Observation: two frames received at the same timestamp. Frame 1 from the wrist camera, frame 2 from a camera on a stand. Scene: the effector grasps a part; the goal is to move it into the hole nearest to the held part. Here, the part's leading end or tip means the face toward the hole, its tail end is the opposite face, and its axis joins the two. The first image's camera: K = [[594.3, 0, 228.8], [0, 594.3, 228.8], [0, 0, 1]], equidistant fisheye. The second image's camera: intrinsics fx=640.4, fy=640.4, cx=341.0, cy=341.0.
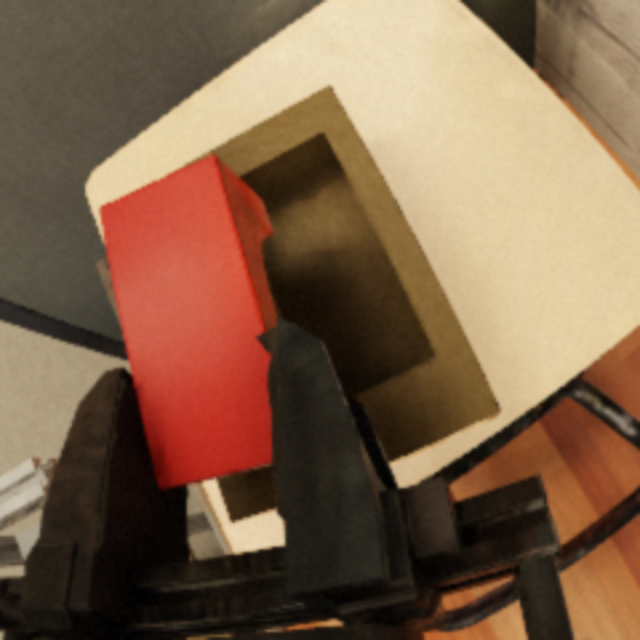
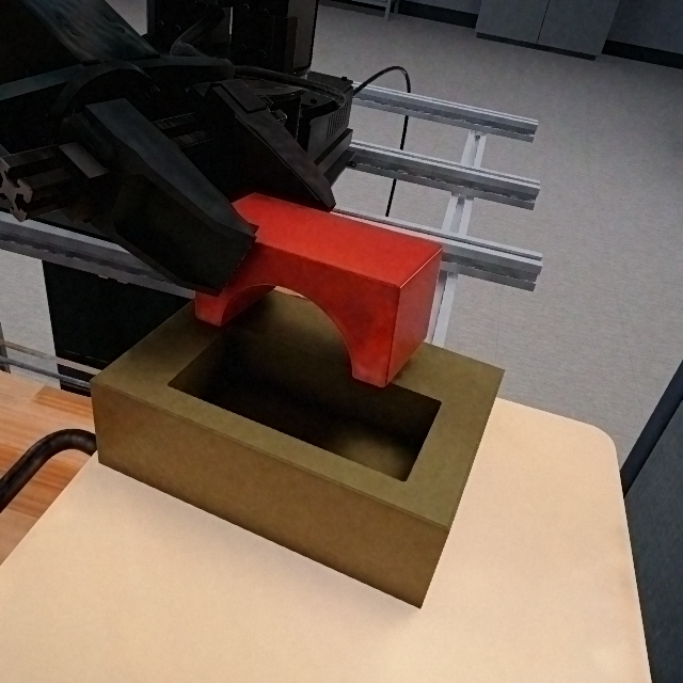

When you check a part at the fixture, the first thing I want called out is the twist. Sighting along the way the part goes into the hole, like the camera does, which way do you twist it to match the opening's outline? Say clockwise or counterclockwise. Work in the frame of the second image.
counterclockwise

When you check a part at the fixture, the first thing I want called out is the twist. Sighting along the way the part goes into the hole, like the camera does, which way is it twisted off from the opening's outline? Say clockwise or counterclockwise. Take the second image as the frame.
clockwise

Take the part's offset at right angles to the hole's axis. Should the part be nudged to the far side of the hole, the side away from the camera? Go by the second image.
No

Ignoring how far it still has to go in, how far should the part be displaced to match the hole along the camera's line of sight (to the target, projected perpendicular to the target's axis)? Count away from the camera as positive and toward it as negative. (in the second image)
-23.7 mm

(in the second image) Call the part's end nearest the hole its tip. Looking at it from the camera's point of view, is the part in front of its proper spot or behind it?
behind

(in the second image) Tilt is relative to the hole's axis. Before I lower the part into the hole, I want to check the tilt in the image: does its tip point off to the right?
Yes

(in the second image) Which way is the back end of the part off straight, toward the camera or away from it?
Away from the camera, by 2°.

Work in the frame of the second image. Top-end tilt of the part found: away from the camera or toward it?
The top end is tilted 2° away from the camera.

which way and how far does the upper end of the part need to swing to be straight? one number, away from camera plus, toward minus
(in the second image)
-2°
